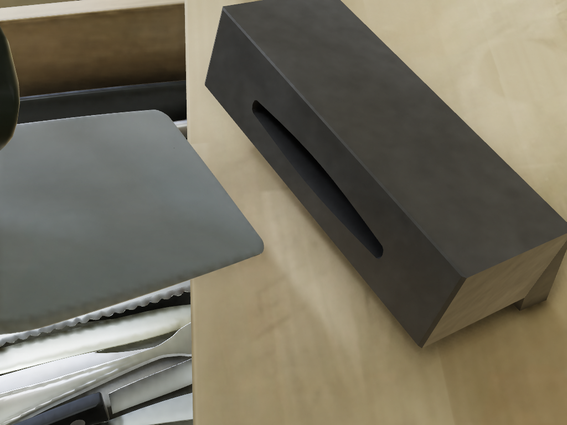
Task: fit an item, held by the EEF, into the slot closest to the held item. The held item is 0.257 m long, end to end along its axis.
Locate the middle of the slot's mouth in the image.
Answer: (313, 174)
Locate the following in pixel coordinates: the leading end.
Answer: (213, 174)
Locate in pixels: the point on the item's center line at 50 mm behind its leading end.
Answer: (24, 217)
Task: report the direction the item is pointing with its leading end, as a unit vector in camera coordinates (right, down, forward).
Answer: [0.78, -0.22, 0.59]
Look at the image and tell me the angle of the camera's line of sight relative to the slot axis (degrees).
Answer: 54°
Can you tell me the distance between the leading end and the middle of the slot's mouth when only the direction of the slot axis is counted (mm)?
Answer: 27 mm
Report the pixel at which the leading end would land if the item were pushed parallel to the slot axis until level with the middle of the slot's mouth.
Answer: (296, 151)
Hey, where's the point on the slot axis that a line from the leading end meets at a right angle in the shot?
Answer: (230, 200)
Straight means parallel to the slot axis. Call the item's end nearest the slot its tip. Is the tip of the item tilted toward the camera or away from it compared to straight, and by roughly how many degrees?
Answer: Away from the camera, 3°
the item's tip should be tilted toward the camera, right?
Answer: yes
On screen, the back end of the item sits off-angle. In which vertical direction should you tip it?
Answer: Down
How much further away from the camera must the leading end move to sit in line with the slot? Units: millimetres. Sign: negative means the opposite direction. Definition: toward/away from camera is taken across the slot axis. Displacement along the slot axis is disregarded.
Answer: -4
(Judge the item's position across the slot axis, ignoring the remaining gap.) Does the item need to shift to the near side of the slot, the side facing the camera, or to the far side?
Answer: near
